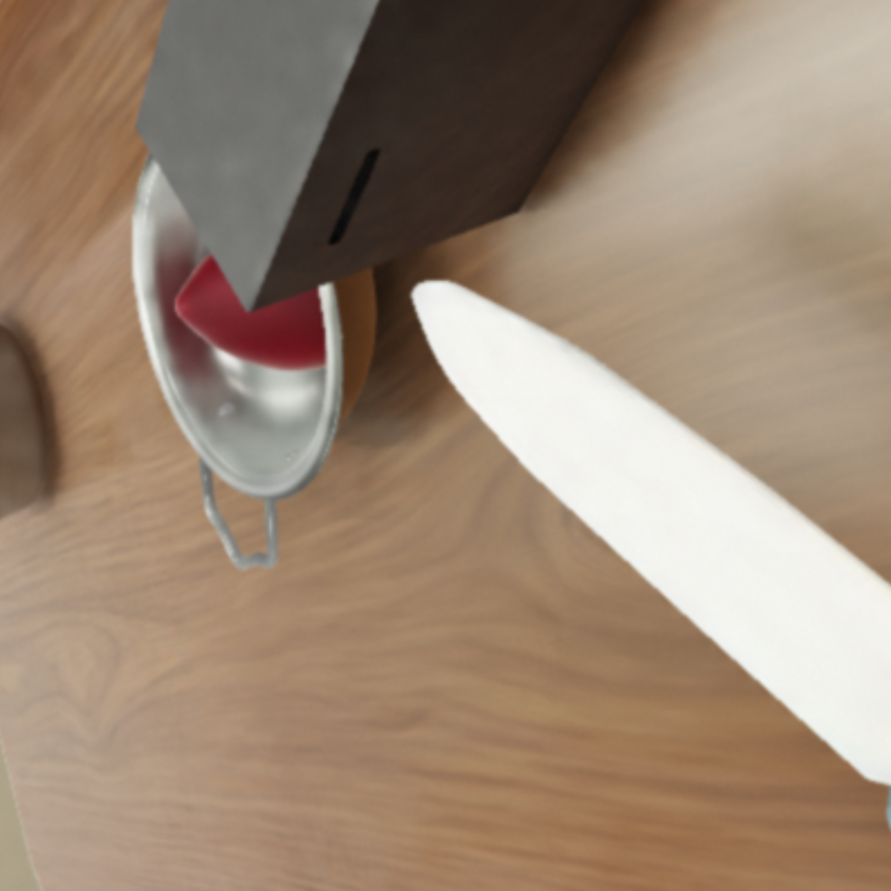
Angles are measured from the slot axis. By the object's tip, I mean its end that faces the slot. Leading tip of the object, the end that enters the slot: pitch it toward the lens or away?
Away
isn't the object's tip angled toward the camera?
yes
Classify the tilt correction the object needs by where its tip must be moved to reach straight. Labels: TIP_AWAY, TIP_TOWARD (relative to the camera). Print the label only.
TIP_AWAY
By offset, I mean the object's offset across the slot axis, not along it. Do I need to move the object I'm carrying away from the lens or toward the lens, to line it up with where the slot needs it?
I need to move it away from the lens.
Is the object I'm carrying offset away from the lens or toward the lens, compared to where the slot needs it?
It's offset toward the lens.
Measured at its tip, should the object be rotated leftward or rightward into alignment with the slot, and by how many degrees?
Rightward, 12°
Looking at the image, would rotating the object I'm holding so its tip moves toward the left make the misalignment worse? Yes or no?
Yes
